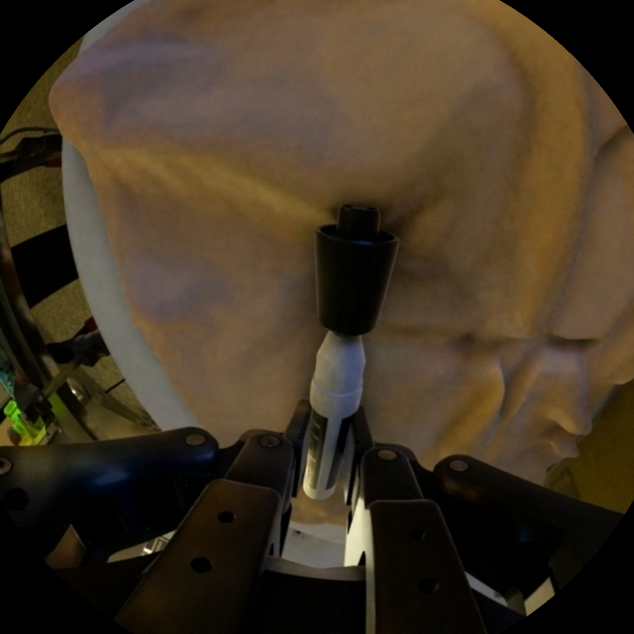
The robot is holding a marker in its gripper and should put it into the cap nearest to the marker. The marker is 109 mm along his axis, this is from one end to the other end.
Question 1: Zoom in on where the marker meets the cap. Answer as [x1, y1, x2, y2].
[280, 280, 430, 430]
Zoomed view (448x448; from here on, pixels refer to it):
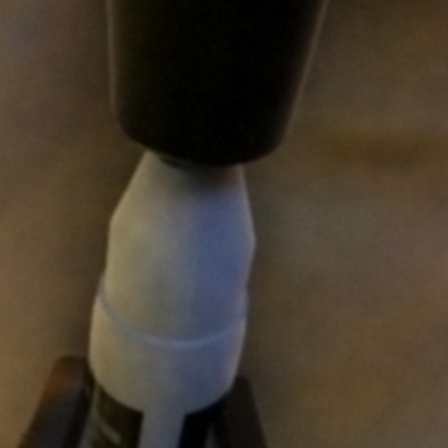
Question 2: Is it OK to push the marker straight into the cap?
Yes. It's lined up and straight, so slide it straight in.
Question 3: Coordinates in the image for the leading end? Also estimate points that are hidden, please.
(195, 148)
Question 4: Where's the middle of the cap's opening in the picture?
(201, 116)
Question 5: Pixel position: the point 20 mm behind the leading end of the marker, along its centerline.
(171, 304)
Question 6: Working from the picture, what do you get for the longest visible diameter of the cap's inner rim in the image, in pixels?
165
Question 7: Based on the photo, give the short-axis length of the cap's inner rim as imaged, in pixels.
85
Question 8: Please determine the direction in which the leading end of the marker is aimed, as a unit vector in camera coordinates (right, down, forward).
[0.06, -0.86, -0.50]
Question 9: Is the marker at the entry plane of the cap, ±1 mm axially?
no
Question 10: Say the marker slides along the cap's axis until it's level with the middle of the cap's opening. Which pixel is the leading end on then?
(199, 115)
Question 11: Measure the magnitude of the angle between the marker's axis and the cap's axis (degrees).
1
